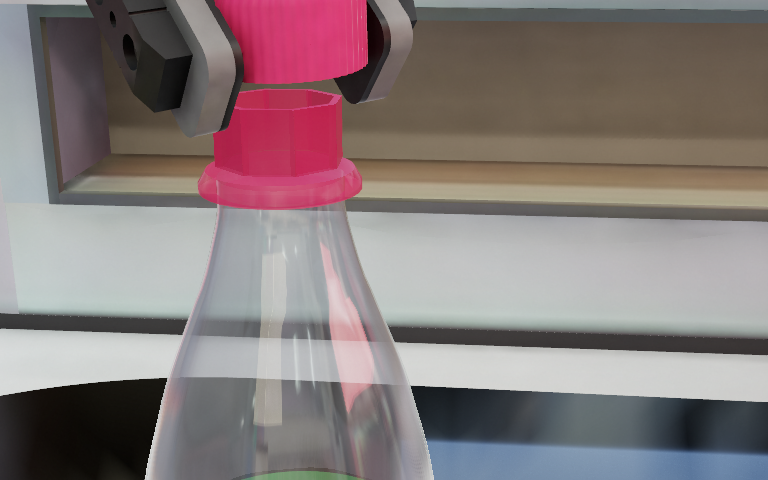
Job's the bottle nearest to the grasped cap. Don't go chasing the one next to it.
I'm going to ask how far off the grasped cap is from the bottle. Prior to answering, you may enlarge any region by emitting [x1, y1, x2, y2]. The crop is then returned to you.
[210, 0, 460, 250]
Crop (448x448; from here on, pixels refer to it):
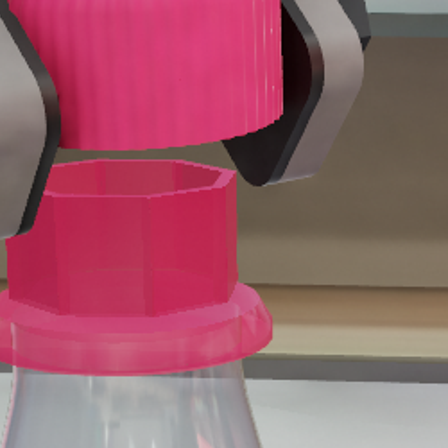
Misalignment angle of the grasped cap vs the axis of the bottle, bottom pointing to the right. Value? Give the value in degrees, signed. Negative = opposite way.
1.9
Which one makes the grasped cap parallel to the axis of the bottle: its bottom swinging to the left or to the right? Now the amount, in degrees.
Left, 1.9°
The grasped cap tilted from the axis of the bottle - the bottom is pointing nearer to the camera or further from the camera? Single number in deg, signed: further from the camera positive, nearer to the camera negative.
5.1
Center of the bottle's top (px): (121, 177)
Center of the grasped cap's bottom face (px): (138, 114)
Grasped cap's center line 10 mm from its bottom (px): (132, 18)
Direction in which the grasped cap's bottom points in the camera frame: [0.02, 0.92, 0.40]
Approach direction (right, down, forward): [0.00, 0.95, 0.31]
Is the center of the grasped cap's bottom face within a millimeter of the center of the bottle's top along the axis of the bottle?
No
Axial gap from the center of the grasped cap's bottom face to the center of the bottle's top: 7 mm
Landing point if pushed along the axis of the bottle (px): (140, 176)
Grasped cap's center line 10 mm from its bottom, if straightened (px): (135, 16)
